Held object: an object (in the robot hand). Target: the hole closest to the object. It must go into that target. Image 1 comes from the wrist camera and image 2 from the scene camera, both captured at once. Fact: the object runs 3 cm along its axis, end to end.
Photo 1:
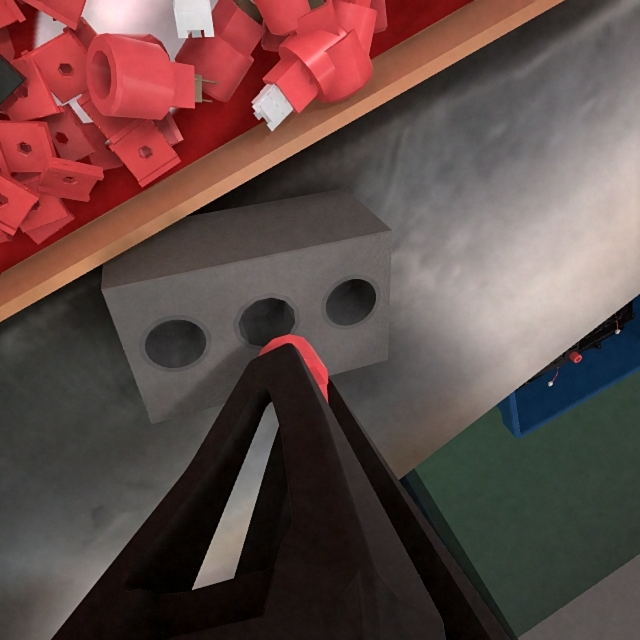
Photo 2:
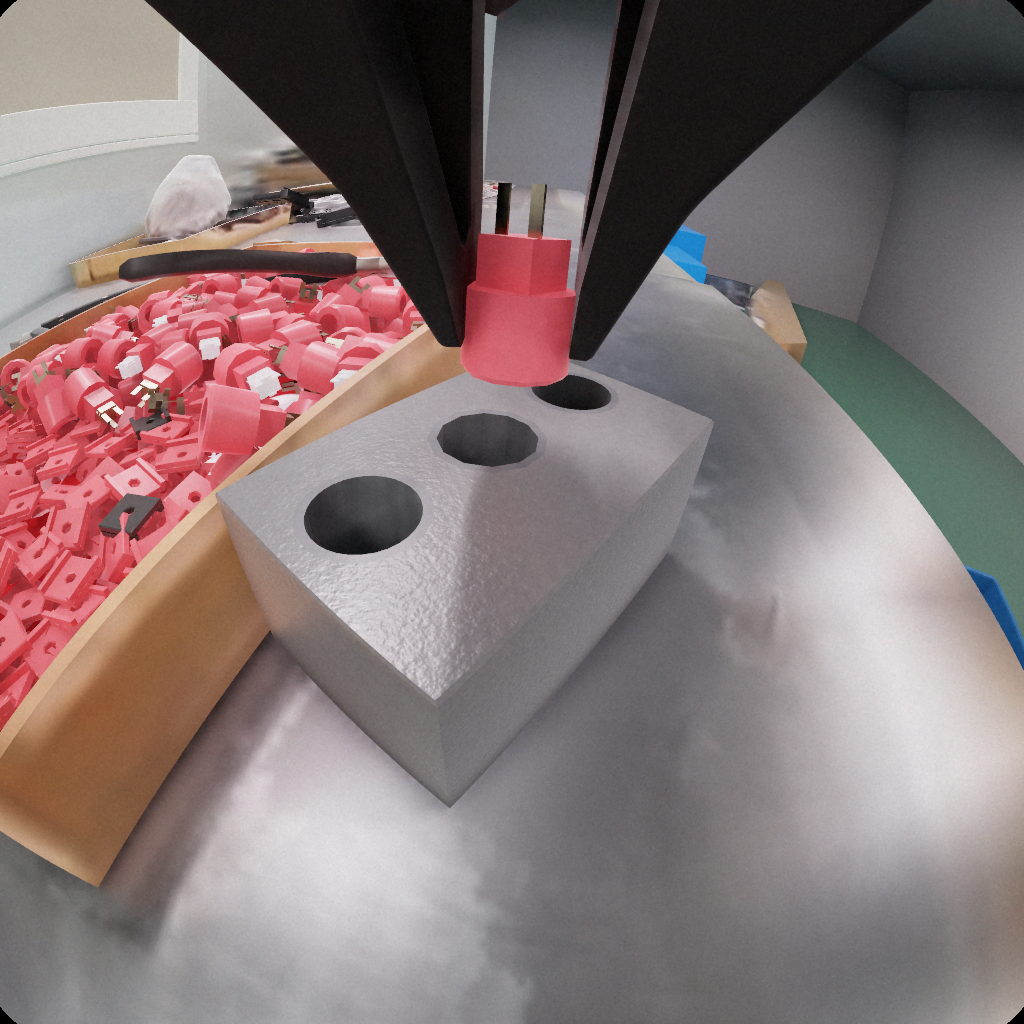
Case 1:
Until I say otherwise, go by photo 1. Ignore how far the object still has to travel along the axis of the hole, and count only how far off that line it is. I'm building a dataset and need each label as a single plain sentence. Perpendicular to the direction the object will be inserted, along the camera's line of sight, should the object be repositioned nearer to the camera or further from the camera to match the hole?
It should be repositioned nearer to the camera.
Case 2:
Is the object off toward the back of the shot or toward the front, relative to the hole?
Toward the back
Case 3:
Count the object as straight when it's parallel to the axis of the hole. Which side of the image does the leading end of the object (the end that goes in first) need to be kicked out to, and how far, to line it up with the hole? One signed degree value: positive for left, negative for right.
-4°
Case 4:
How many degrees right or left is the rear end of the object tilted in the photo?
4° right.
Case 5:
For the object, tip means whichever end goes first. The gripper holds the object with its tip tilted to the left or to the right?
The tip is tilted to the left.
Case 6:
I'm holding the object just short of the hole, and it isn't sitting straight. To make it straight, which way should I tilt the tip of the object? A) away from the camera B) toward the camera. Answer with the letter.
B
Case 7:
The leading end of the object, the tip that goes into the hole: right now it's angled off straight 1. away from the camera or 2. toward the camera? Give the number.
1
